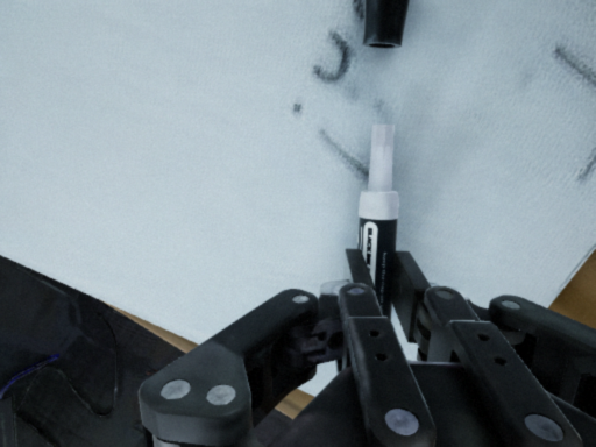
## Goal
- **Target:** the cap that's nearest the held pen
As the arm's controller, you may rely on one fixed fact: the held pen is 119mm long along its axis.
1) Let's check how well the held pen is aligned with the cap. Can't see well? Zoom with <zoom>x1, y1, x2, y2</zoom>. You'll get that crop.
<zoom>290, 0, 510, 220</zoom>
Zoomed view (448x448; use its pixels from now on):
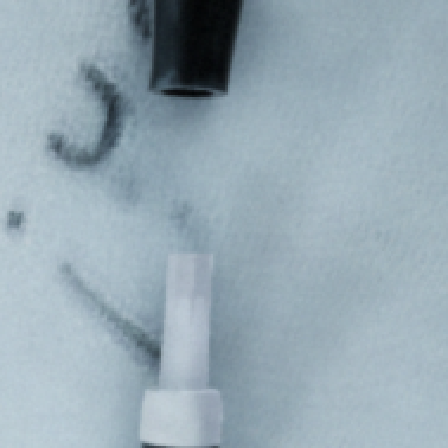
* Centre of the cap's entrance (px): (187, 92)
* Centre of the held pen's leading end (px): (190, 254)
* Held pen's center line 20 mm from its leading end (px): (184, 353)
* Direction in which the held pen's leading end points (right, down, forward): [0.02, -0.98, -0.18]
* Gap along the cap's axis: 30 mm
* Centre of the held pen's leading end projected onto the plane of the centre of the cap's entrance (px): (211, 92)
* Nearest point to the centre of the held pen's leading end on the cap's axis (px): (167, 252)
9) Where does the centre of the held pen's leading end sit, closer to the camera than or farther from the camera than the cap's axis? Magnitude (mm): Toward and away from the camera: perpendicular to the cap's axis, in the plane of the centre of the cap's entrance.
Can't tell exactly from this view: somewhere between 11 mm closer and 2 mm farther. I'd look again from closer, or from another side.
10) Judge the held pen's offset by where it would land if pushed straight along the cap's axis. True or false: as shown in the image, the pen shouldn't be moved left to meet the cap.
False
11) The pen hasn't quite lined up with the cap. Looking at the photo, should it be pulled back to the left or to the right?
It should be pulled back to the left.
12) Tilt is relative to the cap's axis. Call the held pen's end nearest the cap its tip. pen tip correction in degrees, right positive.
4
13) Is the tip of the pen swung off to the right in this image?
No.
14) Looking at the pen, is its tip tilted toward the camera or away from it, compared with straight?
away
